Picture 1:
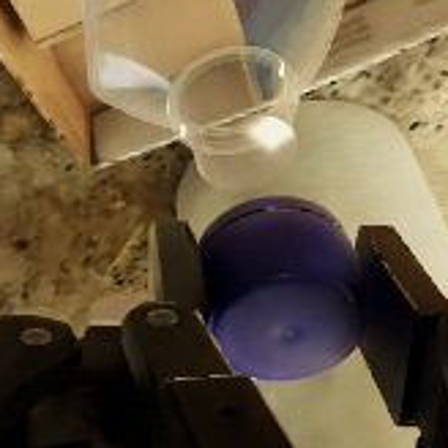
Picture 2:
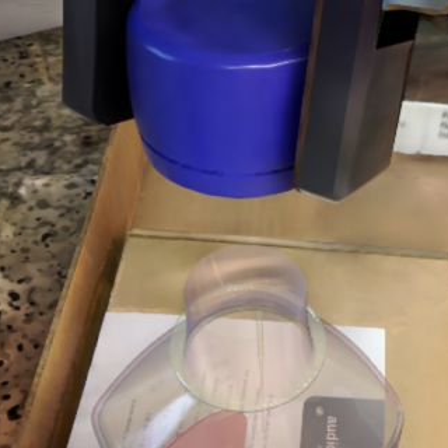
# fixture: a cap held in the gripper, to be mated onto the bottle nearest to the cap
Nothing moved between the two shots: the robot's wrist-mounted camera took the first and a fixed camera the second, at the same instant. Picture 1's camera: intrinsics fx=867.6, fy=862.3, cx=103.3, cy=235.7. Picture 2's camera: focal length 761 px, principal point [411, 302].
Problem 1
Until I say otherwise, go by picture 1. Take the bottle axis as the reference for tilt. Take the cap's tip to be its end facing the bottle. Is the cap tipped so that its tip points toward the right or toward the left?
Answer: Its tip points toward the right.
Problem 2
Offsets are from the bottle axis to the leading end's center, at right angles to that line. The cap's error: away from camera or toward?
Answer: Toward the camera.
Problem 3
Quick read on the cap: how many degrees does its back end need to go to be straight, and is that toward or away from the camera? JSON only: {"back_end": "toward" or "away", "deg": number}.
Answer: {"back_end": "away", "deg": 8}
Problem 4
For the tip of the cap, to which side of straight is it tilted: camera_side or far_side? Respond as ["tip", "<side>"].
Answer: ["tip", "far_side"]
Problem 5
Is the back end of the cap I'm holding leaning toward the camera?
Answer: Yes.
